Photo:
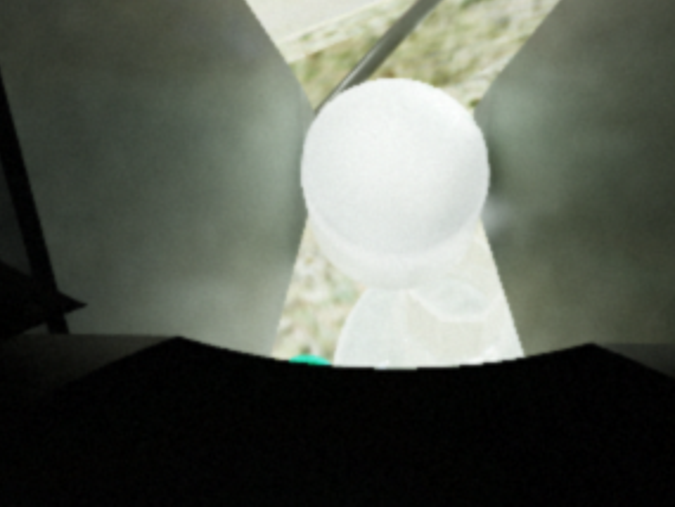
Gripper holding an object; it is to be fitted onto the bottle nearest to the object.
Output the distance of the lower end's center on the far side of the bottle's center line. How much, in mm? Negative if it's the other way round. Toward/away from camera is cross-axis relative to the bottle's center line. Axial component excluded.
-12.1

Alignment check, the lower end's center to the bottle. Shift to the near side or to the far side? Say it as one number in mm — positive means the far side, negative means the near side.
12.1

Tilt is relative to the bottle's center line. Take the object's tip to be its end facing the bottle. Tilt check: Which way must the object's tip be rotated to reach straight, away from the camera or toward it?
The tip must be rotated 17.8° toward the camera.

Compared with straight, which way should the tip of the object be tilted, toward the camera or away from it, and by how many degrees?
Toward the camera, 17.8°

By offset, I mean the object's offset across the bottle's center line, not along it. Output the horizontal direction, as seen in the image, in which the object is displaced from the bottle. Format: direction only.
left

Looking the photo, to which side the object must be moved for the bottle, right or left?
Right

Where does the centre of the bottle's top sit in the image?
[455, 273]

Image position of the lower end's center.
[392, 202]

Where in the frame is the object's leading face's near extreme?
[381, 290]

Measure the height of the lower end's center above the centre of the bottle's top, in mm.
37.4

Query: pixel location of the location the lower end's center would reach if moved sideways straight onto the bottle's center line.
[469, 157]

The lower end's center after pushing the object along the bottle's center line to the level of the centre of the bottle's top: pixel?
[391, 317]
